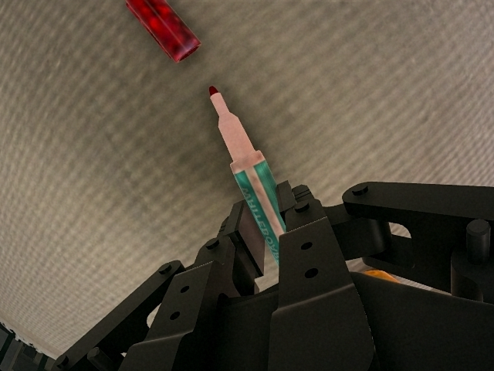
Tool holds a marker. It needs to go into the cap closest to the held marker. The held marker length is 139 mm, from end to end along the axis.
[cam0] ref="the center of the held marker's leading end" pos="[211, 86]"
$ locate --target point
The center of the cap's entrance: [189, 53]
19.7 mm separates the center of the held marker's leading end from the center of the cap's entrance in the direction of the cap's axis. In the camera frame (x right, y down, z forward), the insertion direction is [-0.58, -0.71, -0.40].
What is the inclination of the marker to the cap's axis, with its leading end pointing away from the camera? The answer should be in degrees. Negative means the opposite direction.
18
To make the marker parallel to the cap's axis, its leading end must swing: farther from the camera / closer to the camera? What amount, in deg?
18 degrees closer
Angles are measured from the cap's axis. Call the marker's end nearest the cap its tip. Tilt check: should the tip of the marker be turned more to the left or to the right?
left
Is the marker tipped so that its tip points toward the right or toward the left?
Its tip points toward the right.
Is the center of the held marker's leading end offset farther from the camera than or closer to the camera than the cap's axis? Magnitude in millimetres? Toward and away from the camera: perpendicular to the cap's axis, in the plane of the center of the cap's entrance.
Unclear from this view: probably between 10.0 mm closer and 6.0 mm farther. I'd look again from closer, or from another side.
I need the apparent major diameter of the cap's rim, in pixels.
24
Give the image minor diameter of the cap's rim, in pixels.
3
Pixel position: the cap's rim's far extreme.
[189, 54]
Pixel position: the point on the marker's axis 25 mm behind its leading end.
[233, 133]
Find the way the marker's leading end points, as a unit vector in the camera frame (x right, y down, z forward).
[-0.43, -0.90, -0.12]
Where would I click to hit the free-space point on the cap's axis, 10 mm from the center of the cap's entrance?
[201, 69]
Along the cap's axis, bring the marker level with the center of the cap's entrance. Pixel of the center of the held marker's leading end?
[185, 55]
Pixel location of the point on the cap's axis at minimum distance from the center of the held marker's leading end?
[213, 84]
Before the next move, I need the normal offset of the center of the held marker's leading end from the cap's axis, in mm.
3.8
